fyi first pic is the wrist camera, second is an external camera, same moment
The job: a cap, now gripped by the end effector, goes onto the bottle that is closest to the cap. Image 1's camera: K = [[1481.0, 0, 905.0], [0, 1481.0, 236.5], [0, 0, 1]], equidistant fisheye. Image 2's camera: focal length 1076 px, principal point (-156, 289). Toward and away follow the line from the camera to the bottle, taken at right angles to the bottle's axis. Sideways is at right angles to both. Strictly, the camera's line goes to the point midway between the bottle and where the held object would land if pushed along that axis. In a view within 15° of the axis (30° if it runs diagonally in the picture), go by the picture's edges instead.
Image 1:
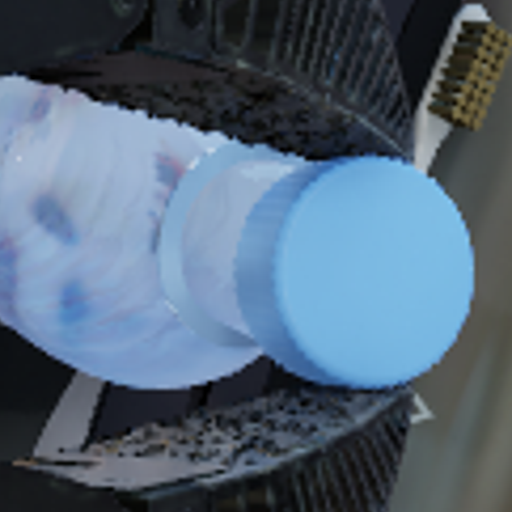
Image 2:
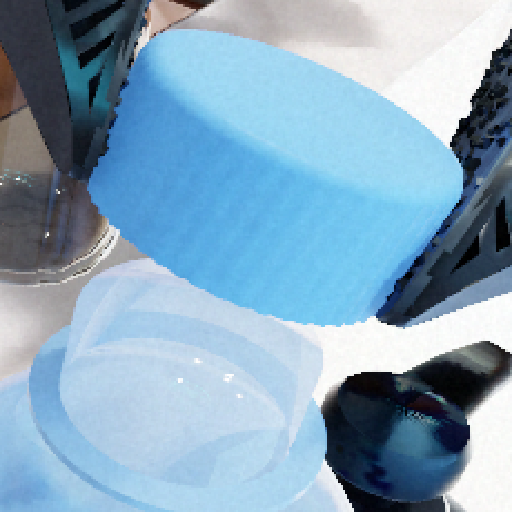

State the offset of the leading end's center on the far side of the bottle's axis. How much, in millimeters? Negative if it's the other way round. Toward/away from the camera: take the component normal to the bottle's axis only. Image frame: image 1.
0
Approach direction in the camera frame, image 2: [-0.04, 0.79, 0.62]
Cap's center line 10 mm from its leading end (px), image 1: (366, 272)

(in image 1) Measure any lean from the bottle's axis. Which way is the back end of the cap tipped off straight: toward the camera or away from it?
The back end is tipped toward the camera.
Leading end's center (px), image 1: (333, 272)
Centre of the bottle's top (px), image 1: (288, 256)
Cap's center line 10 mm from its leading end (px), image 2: (283, 138)

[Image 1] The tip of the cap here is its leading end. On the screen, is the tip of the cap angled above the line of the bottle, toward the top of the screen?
No

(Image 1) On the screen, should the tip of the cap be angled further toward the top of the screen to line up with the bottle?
Yes
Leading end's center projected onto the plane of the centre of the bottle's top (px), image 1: (286, 255)
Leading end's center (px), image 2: (231, 227)
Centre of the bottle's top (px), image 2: (196, 330)
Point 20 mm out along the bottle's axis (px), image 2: (248, 165)
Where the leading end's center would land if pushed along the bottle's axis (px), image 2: (200, 328)
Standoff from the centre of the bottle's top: 13 mm

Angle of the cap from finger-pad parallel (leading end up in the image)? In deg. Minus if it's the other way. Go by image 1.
-0.4
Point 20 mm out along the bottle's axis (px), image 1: (364, 284)

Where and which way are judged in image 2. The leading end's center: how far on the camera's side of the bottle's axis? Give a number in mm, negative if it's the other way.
0
